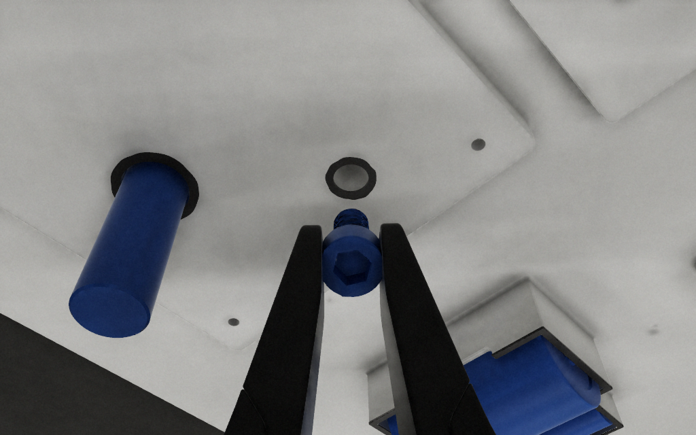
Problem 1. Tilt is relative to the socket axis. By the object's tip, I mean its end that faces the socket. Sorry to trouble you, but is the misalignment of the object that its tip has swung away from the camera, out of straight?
Yes

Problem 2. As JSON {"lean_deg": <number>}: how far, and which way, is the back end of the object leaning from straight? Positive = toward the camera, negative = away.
{"lean_deg": 22.1}

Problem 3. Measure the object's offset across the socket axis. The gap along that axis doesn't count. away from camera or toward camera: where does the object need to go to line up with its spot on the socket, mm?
toward camera, 2.5 mm
